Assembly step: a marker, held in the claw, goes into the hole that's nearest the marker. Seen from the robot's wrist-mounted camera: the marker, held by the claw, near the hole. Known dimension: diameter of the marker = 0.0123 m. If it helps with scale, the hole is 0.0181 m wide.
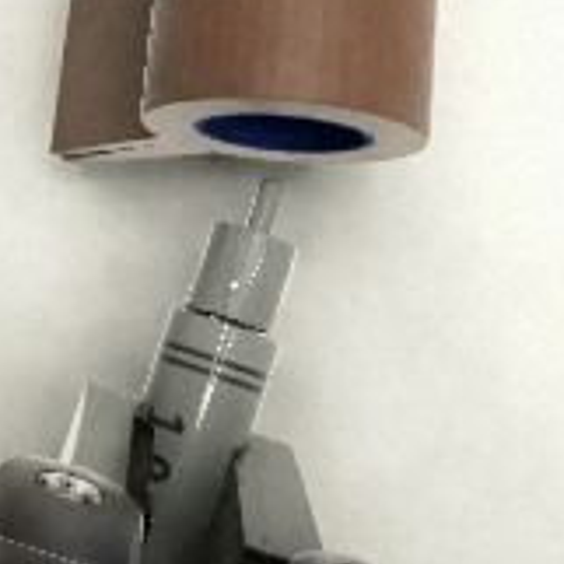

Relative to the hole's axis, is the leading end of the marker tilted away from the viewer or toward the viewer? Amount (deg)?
0°
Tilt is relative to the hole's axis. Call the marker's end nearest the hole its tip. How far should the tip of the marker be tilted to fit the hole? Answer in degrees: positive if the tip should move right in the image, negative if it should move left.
-13°
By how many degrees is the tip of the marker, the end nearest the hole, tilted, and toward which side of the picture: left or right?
13° to the right
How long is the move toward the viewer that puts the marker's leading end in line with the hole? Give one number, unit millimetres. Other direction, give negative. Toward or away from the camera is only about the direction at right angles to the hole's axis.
+2.4
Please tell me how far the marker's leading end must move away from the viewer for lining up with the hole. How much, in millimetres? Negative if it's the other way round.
-2.4
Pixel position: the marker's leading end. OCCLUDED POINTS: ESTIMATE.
(274, 179)
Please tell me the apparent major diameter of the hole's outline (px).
166 px
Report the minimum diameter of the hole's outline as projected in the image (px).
35 px
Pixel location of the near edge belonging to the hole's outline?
(285, 116)
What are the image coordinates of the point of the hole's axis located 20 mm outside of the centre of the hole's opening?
(268, 321)
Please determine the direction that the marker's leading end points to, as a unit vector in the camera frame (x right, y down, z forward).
[0.31, -0.92, 0.25]
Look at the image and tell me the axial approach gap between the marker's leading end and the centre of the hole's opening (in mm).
4.5 mm
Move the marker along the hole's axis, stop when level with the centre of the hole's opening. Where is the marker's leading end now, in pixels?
(278, 138)
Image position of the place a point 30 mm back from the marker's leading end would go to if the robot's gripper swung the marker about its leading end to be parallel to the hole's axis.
(250, 465)
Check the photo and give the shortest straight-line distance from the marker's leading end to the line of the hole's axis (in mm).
2.5 mm
